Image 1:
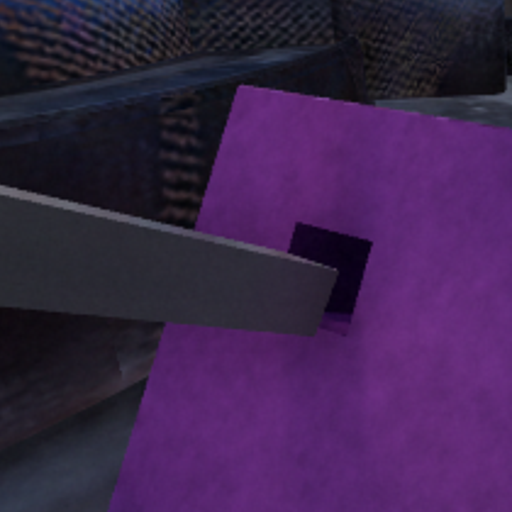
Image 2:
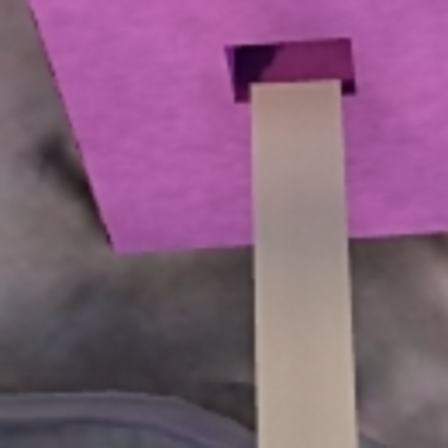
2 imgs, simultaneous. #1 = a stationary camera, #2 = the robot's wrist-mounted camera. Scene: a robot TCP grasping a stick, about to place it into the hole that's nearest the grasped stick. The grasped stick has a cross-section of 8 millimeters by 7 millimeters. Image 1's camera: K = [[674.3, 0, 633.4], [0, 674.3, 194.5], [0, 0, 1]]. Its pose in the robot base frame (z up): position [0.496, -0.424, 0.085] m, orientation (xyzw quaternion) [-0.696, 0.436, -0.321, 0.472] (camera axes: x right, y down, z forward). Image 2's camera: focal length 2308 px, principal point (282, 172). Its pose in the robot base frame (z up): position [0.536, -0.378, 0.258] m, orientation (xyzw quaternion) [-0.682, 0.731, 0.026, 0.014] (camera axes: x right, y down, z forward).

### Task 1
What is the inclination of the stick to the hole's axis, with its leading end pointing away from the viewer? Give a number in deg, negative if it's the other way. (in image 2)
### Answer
4.8
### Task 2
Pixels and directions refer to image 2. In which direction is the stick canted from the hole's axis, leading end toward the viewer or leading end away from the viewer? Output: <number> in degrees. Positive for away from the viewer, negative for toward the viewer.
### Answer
4.8
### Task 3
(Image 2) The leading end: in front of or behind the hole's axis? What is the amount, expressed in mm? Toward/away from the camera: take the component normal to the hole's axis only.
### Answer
Behind, 1.8 mm
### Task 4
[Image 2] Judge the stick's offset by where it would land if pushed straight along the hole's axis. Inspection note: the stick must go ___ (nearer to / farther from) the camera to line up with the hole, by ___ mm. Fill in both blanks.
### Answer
Nearer to, 1.8 mm
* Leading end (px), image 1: (299, 293)
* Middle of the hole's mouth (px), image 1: (320, 277)
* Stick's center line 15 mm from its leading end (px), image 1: (161, 269)
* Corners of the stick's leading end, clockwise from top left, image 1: (285, 252), (339, 270), (314, 336), (260, 315)
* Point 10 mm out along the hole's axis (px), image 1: (238, 269)
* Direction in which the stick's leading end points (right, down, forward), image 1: [0.33, 0.26, 0.91]
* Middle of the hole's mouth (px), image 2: (291, 71)
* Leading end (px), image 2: (297, 104)
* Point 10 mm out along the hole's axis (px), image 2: (295, 169)
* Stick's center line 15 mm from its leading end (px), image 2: (301, 247)
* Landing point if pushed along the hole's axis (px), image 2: (296, 80)
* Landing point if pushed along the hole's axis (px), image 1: (317, 294)
